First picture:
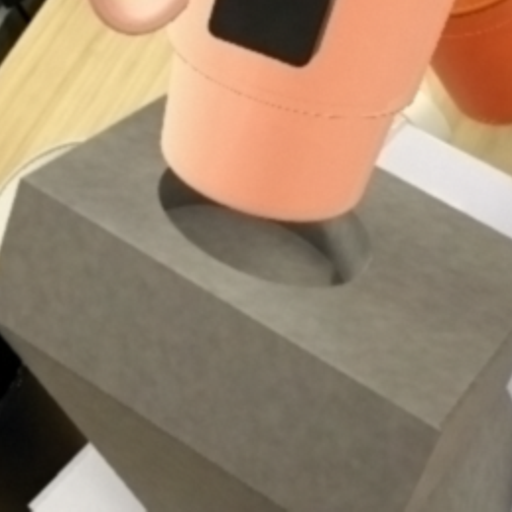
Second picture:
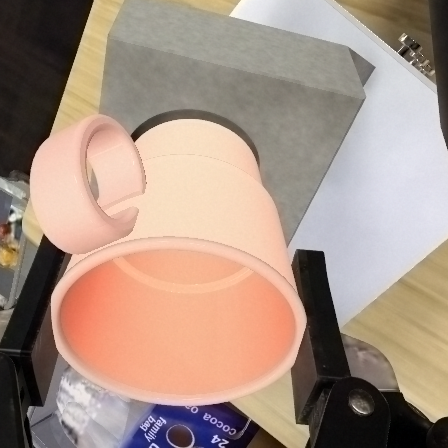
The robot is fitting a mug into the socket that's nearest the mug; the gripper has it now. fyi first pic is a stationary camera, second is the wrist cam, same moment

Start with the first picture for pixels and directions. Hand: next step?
Swing the mug's rear end 4 degrees to the right, pivoting on its leading end. Shift the mug 5 mm to the right and 1 mm nearer to the camera. Then guide it straight in.
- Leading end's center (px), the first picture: [260, 169]
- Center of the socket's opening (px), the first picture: [265, 216]
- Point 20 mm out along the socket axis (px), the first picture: [293, 144]
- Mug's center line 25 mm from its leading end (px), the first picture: [287, 71]
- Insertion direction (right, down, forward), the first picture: [-0.27, 0.86, 0.44]
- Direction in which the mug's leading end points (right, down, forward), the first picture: [-0.20, 0.89, 0.40]
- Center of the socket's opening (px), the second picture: [191, 166]
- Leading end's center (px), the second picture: [191, 174]
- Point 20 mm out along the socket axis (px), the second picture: [186, 203]
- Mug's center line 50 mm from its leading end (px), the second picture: [181, 284]
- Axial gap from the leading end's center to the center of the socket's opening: 10 mm
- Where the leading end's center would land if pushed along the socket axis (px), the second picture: [193, 156]
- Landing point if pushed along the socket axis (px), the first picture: [246, 206]
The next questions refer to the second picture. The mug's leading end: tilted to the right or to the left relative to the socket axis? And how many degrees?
Left, 1 degree
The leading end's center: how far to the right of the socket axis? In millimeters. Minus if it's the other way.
0
